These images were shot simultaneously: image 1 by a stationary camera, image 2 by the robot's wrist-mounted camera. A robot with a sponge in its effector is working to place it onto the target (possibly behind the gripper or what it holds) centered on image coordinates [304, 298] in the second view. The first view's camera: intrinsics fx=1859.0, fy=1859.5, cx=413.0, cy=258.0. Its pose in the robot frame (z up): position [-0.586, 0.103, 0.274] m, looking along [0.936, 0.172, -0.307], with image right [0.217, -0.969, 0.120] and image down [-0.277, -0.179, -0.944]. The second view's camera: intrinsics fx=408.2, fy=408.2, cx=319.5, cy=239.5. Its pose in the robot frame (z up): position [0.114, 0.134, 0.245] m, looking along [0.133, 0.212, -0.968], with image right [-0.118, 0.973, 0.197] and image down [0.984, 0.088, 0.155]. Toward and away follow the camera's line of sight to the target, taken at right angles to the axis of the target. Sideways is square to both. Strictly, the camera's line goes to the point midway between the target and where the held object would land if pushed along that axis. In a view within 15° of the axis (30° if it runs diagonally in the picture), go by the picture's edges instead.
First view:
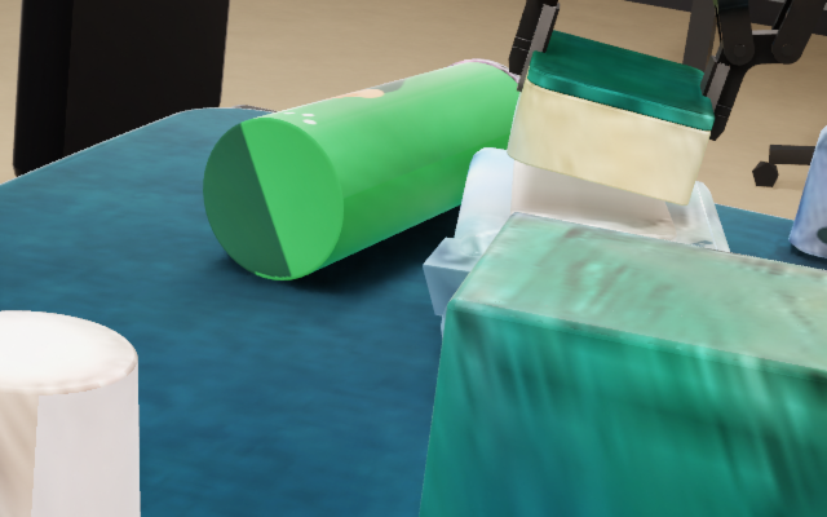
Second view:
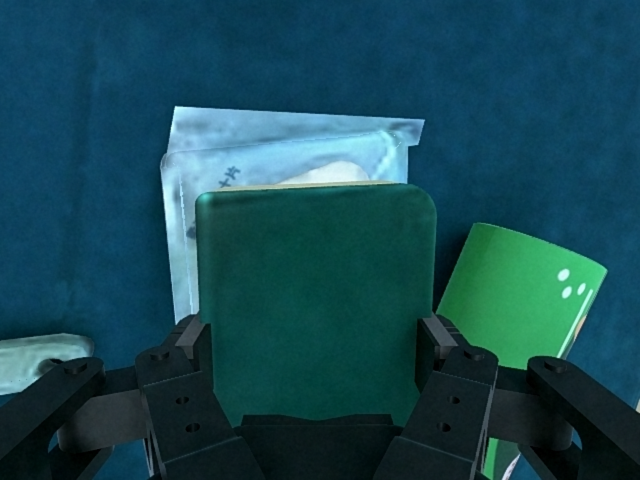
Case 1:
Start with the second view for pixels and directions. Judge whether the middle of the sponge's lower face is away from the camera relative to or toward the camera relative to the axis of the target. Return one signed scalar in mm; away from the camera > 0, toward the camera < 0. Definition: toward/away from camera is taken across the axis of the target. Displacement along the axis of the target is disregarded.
0.4
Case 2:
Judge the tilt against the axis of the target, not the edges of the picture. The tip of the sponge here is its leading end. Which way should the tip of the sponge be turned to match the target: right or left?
Left
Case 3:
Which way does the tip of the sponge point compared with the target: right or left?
Right
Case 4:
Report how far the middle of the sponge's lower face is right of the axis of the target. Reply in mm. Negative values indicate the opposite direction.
0.0
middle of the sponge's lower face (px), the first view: (597, 153)
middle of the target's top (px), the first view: (591, 195)
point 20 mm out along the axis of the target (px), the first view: (599, 149)
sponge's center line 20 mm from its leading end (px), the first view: (611, 108)
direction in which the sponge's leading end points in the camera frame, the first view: [-0.25, 0.92, 0.30]
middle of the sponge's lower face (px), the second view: (311, 312)
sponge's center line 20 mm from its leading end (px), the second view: (314, 331)
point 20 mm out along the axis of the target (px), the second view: (311, 313)
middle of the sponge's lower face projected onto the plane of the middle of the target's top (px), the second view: (304, 299)
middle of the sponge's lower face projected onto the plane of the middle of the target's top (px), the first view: (591, 195)
